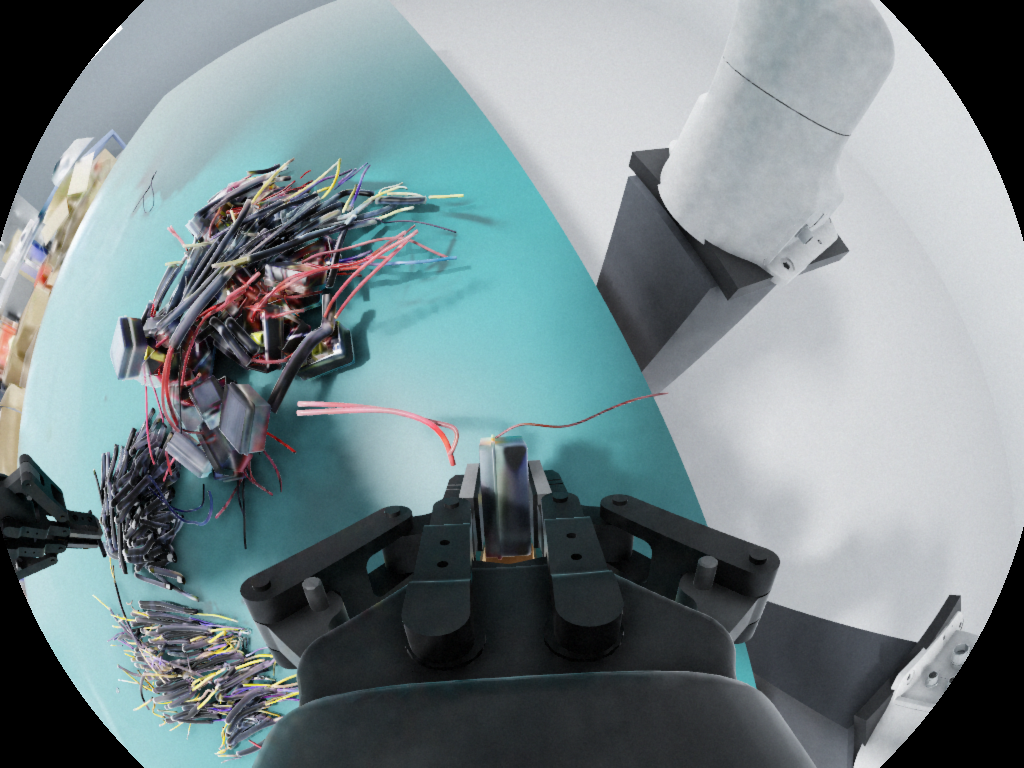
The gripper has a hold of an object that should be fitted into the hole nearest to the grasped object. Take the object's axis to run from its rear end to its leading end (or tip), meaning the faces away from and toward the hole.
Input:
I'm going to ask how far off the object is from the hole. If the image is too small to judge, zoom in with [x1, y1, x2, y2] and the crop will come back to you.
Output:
[410, 340, 730, 660]
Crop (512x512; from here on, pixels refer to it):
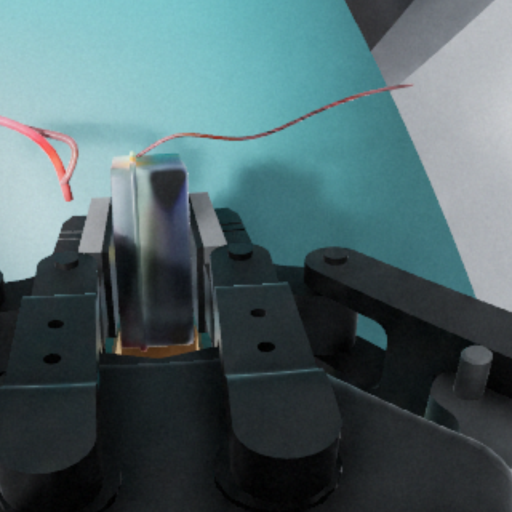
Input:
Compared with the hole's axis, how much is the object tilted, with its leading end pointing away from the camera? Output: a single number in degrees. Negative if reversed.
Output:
-2
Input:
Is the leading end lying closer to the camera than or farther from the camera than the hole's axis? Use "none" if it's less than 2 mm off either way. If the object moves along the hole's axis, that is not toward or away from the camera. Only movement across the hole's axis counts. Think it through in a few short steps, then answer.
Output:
Leading end at (155, 332), hole at (157, 354)
Gap along the axis ≈ 3.7 mm
Pushed straight in, it lands at (156, 344)
Its miss has a component of 9.9 px farther from the camera
Scale that way ≈ 1.82 px/mm
Offset = 9.9 / 1.82 = 5.4 mm
=> Farther
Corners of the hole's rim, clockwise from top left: (119, 328), (196, 325), (202, 383), (110, 386)
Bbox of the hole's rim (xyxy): [110, 325, 202, 386]
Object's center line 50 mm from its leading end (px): (145, 147)
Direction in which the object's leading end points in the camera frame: [0.05, 1.00, 0.00]
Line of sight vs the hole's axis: 60°
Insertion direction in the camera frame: [0.04, 1.00, 0.04]
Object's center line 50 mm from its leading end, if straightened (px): (146, 148)
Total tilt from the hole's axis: 2°
